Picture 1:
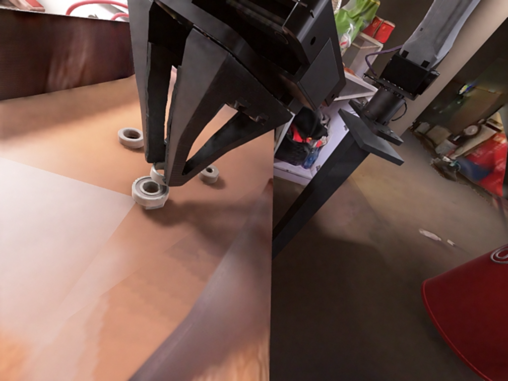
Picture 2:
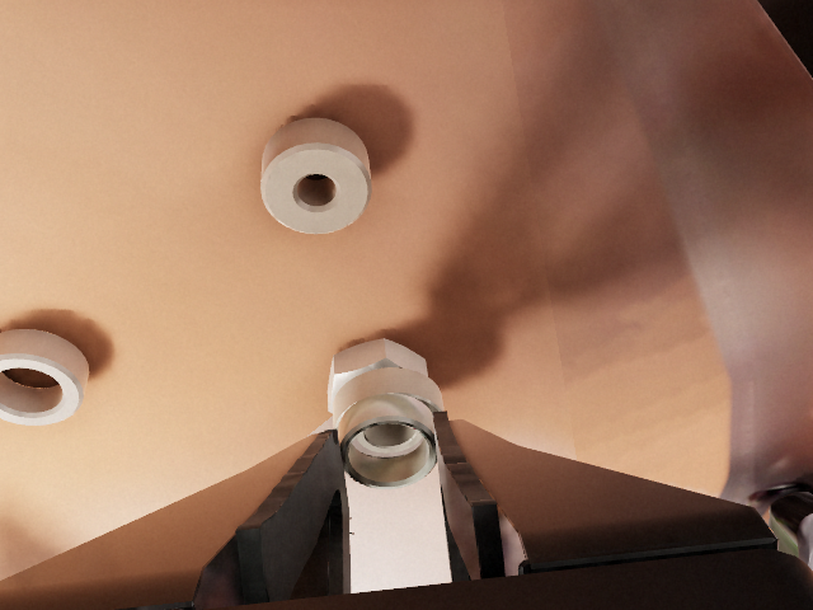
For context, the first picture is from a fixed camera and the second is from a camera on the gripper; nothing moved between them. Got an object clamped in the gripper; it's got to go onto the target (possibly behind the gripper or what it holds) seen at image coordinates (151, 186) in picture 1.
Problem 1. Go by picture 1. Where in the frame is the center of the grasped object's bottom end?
[164, 177]

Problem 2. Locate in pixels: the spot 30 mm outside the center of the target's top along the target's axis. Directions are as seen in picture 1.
[155, 149]

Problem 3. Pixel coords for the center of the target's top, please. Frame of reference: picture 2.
[390, 432]

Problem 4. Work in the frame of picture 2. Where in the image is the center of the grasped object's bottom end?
[387, 428]

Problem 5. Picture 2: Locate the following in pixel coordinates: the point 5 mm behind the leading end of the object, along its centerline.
[388, 448]

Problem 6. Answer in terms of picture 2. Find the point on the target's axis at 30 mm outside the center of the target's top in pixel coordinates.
[403, 575]

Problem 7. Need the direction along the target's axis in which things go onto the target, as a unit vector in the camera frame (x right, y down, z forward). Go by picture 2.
[-0.08, -0.68, 0.73]

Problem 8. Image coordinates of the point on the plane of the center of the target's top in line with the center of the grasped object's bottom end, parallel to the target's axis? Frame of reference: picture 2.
[385, 404]

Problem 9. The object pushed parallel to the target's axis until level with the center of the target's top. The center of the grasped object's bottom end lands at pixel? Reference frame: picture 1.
[163, 183]

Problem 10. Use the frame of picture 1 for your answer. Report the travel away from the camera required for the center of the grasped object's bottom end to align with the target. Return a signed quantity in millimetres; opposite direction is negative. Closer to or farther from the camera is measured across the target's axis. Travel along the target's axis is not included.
-4.5

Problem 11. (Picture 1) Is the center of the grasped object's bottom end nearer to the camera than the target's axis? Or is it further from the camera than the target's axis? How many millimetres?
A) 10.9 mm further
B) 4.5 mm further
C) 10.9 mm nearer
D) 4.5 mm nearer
B

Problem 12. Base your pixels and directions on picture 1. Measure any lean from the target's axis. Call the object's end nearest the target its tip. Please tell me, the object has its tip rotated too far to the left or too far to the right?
Too far to the left.

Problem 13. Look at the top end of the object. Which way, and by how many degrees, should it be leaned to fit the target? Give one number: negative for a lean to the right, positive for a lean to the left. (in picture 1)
+7°

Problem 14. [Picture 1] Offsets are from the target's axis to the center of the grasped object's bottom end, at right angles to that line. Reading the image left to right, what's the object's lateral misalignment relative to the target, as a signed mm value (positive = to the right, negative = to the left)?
+7.0 mm

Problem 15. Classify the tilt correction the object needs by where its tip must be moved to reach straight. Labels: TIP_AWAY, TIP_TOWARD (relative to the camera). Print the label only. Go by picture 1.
TIP_AWAY

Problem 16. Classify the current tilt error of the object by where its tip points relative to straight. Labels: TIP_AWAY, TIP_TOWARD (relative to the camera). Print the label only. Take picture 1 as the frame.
TIP_TOWARD

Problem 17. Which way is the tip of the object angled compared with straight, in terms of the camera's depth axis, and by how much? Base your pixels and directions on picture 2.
Away from the camera, 8°

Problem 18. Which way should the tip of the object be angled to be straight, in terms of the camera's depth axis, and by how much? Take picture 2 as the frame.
Toward the camera, 8°
